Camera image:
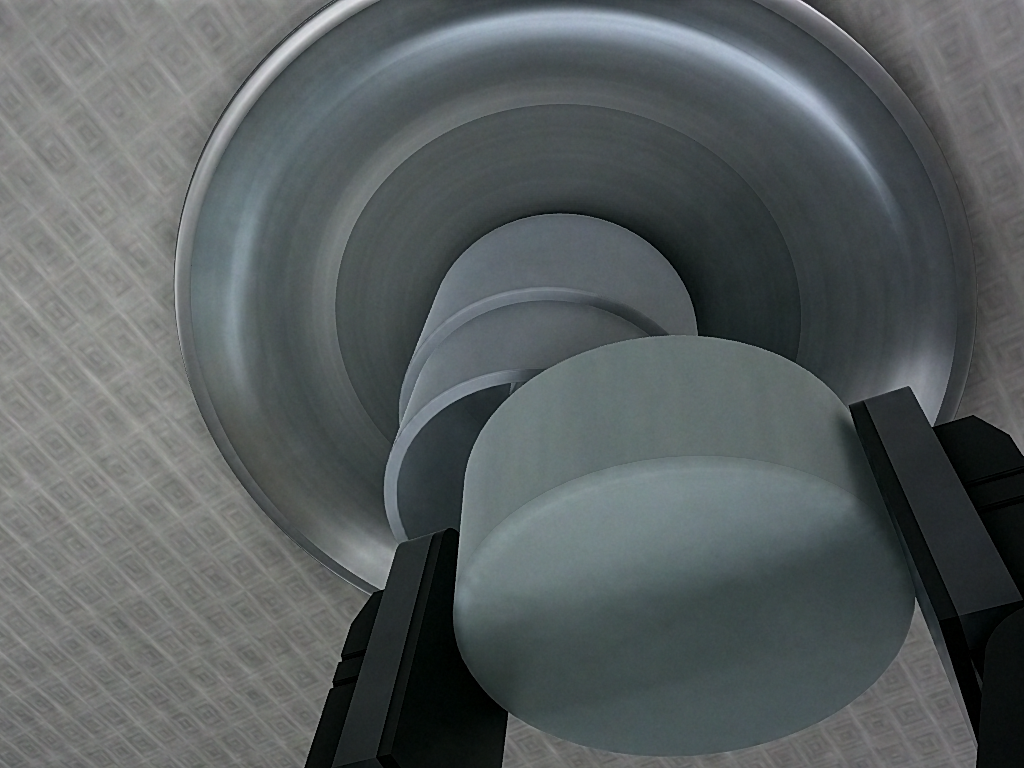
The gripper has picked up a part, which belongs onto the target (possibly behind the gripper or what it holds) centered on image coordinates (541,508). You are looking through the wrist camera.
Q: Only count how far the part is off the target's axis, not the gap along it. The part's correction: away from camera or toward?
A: Away from the camera.
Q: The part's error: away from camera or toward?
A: Toward the camera.
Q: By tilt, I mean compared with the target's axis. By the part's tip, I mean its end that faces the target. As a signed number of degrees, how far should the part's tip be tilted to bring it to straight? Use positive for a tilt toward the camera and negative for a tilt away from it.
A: -8°
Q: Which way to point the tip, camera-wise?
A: Away from the camera.
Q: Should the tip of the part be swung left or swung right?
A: It should be swung right.
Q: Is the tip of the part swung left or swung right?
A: It's swung left.
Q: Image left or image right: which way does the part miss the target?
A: Image right
